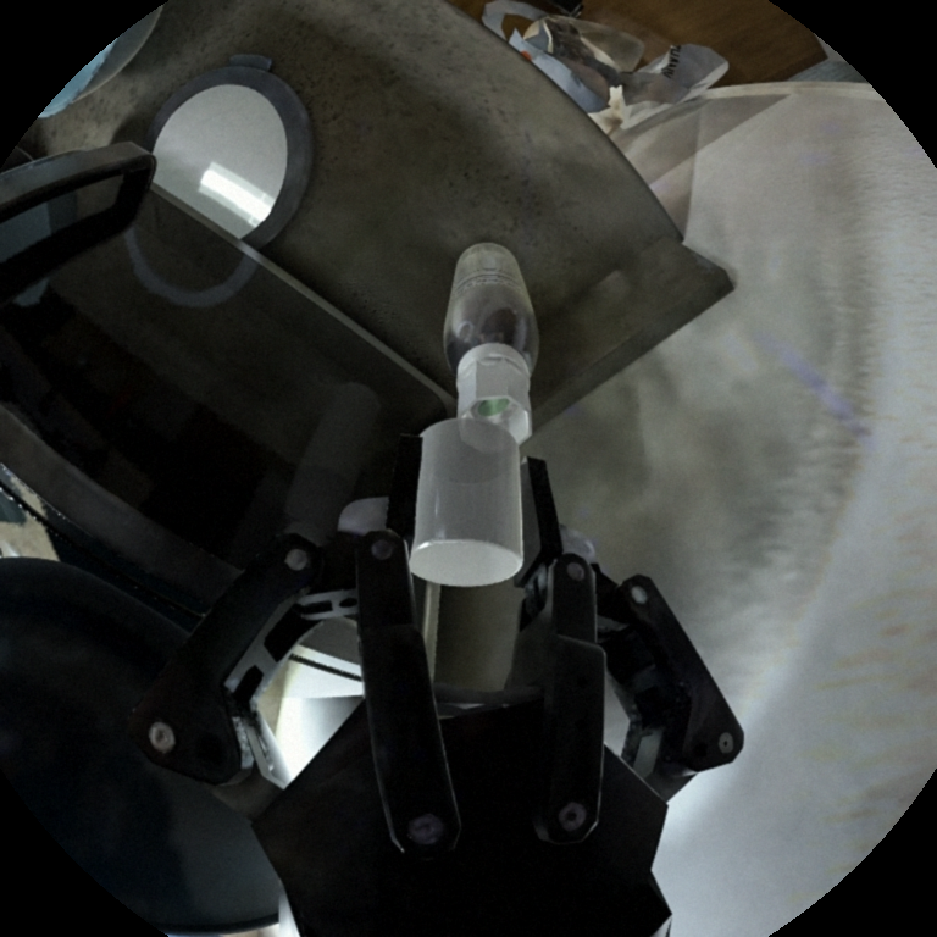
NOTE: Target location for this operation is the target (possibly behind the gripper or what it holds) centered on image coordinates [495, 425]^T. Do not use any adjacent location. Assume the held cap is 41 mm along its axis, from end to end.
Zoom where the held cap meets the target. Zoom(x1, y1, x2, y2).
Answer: zoom(330, 290, 650, 610)
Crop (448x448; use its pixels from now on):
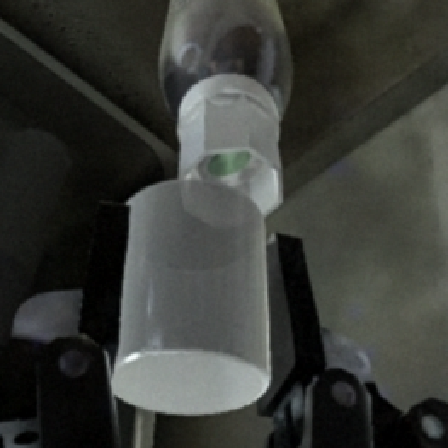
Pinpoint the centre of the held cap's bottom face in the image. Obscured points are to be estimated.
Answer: (191, 230)
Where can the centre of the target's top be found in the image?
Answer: (231, 190)
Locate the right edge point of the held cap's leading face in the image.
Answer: (264, 230)
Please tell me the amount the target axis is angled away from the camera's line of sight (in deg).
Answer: 39°
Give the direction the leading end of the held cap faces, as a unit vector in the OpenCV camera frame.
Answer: [0.02, -0.79, 0.61]
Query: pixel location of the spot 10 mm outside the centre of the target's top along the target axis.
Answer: (232, 214)
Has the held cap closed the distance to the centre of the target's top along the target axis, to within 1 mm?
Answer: No
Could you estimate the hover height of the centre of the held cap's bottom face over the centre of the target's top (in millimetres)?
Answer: 19.5 mm
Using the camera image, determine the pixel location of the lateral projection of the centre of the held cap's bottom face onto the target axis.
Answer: (233, 240)
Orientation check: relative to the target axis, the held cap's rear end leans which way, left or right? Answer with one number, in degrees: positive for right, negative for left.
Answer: 0
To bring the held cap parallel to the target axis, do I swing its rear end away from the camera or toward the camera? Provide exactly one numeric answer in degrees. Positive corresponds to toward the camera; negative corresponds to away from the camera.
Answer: +7
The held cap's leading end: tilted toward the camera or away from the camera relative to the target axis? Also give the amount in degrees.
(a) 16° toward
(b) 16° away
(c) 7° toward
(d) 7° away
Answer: c
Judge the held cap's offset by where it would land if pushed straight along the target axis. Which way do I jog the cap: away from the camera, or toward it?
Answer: away
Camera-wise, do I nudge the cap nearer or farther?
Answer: farther
